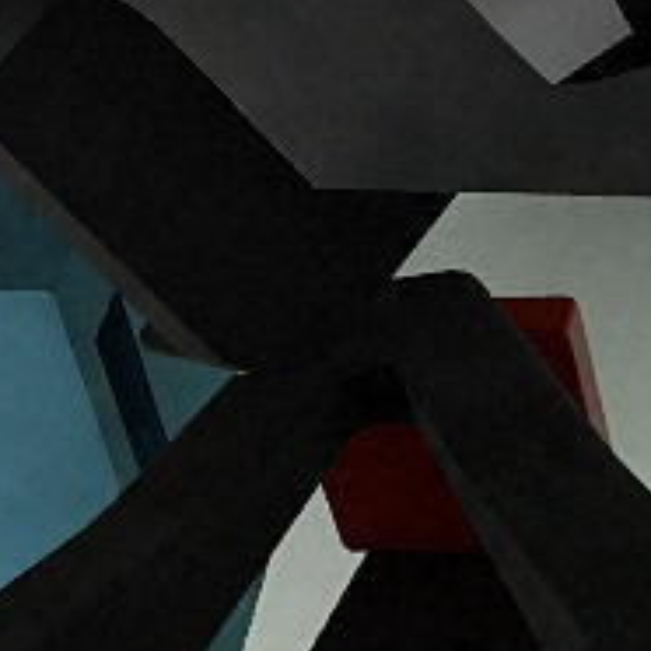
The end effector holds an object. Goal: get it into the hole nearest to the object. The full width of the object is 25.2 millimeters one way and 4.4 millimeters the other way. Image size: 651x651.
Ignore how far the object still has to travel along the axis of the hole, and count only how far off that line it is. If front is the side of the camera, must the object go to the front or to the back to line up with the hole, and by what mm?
To the back, 4.1 mm.
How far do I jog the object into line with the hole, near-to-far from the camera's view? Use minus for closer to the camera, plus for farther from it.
+4.1 mm
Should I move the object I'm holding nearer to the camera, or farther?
I should move it farther.
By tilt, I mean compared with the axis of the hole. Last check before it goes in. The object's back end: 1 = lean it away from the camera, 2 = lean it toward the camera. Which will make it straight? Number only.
1
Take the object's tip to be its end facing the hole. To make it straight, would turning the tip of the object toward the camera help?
Yes
